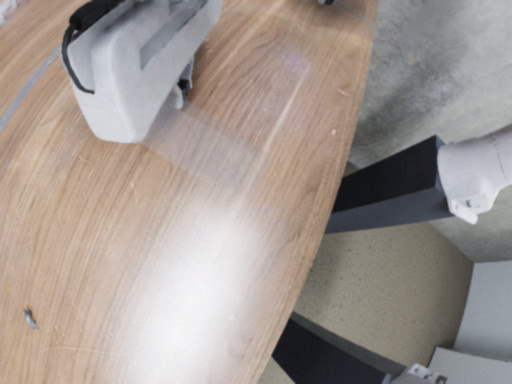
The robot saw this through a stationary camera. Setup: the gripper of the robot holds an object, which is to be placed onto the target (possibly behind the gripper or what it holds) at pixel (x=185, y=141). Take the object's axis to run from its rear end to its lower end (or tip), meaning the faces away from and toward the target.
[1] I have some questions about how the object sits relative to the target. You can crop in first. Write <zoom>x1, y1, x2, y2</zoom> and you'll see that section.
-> <zoom>100, 0, 380, 280</zoom>
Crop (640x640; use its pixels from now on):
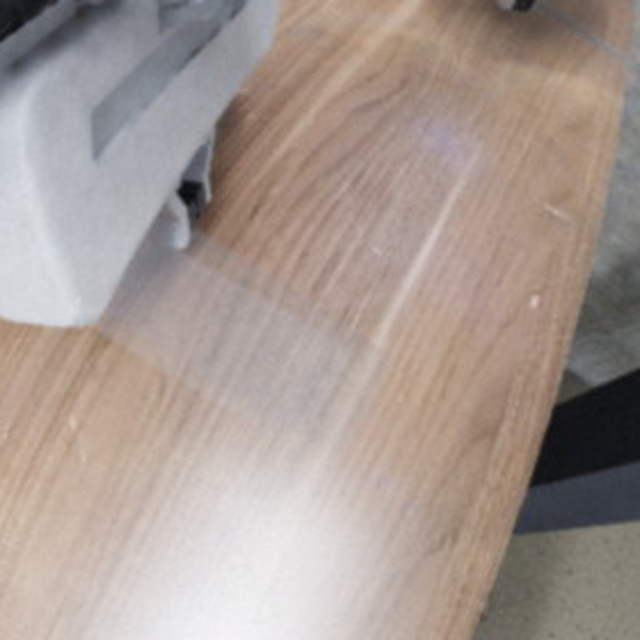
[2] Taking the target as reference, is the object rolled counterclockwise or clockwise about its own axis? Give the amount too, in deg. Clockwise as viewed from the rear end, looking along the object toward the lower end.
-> 0.7° clockwise
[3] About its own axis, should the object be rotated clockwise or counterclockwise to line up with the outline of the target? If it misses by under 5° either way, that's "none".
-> none
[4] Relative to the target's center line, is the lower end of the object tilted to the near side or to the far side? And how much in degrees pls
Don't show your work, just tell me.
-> 1.2° to the far side
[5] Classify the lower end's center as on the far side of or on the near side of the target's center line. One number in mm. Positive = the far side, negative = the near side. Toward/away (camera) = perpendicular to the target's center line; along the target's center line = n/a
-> -5.6
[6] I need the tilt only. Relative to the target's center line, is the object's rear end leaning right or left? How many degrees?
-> 4.2° right
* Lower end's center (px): (232, 319)
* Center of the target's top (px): (195, 324)
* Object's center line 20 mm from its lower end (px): (239, 301)
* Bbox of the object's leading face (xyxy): [63, 195, 395, 461]
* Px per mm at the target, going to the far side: 1.8
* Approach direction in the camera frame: [-0.28, 0.21, 0.94]
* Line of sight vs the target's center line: 23.9°
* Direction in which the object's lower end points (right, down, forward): [-0.35, 0.18, 0.92]
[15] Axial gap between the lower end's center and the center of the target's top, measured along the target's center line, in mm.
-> Unclear from this far: roughly 14 to 42 mm. A closer look would settle it.
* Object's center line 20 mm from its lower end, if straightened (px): (235, 299)
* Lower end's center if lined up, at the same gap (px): (195, 305)
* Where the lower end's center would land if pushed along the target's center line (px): (229, 336)
